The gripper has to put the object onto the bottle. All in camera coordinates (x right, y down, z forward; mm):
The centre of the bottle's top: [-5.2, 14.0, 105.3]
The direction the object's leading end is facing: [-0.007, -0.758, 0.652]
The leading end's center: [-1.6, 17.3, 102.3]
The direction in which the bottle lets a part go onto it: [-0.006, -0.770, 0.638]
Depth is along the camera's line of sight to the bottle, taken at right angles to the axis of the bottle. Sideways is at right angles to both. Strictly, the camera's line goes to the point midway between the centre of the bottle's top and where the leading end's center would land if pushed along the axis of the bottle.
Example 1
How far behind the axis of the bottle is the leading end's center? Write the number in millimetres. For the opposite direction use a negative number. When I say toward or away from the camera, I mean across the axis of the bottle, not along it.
-0.4
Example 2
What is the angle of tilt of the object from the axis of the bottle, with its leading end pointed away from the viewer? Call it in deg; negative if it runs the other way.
1.1
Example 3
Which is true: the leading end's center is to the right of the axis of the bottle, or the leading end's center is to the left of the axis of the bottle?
right
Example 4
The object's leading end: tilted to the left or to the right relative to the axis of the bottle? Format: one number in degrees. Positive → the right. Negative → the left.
0.0
